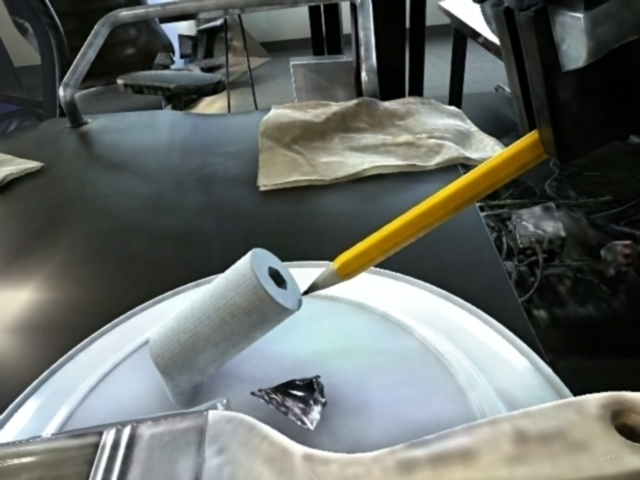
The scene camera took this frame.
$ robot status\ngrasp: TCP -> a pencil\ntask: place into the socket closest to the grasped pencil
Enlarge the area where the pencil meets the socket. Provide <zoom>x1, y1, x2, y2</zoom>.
<zoom>250, 220, 380, 350</zoom>
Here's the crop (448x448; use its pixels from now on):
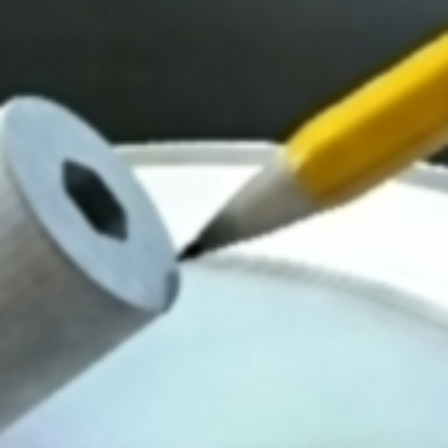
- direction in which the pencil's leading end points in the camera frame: [-0.81, 0.54, 0.23]
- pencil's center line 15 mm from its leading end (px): (324, 167)

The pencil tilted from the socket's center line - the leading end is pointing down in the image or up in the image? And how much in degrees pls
4 degrees up

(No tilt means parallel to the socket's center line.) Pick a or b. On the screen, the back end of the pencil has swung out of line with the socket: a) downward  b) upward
a
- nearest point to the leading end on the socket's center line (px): (101, 195)
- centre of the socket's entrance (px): (95, 200)

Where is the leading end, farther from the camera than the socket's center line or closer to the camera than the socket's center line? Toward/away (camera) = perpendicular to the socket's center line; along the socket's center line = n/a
farther

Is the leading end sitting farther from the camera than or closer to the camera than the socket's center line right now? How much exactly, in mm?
5.0 mm farther
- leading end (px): (178, 259)
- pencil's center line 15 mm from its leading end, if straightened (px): (314, 157)
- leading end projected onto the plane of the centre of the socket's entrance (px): (172, 264)
